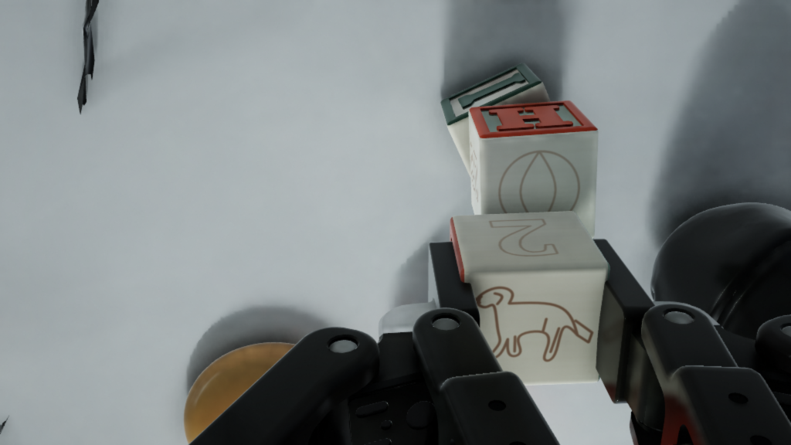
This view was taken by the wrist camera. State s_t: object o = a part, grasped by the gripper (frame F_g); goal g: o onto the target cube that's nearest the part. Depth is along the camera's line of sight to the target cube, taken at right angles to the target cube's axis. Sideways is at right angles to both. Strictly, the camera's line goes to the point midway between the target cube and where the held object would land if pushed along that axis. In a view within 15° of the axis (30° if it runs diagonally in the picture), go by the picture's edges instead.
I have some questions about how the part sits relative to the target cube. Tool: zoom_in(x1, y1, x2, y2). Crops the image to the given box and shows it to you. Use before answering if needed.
zoom_in(340, 5, 780, 445)
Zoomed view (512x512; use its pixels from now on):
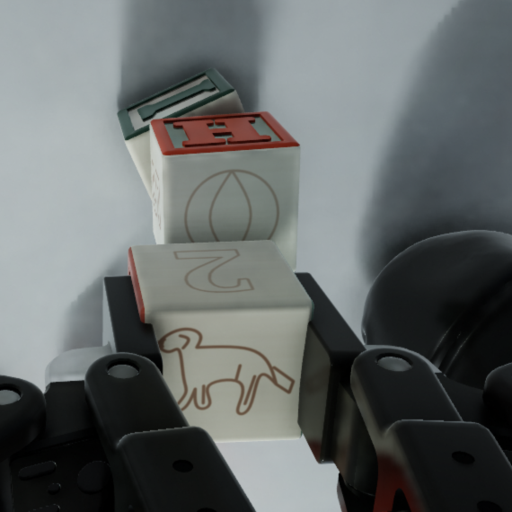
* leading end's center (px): (198, 304)
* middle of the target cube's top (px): (231, 216)
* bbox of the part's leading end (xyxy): [127, 237, 274, 366]
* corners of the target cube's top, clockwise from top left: (161, 153), (302, 143), (297, 275), (165, 284)
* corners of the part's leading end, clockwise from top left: (127, 243), (274, 237), (266, 361), (127, 366)
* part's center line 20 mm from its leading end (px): (216, 349)
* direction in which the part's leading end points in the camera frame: [-0.02, -0.38, 0.92]
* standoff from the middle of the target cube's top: 9.2 mm
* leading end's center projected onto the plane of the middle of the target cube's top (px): (192, 286)
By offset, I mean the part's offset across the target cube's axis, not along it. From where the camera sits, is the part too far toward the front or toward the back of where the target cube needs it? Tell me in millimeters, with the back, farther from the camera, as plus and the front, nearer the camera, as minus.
+12.0 mm
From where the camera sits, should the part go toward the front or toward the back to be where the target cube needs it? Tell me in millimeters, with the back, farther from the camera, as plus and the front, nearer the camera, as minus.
-12.0 mm
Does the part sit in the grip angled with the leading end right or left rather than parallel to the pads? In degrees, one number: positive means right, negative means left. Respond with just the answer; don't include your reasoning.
0
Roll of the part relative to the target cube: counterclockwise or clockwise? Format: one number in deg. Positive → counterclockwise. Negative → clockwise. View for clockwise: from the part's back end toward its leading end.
-2
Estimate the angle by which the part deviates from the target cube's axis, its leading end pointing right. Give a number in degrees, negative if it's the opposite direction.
-1
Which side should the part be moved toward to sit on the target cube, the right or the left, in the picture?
right
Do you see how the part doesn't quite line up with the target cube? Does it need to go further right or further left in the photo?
It needs to go further right.
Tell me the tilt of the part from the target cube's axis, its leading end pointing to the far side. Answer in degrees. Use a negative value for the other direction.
0
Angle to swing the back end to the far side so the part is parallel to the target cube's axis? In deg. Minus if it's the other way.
0
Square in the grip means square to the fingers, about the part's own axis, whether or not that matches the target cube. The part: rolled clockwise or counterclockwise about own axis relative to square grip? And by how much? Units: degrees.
counterclockwise, 1 deg
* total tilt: 1 deg
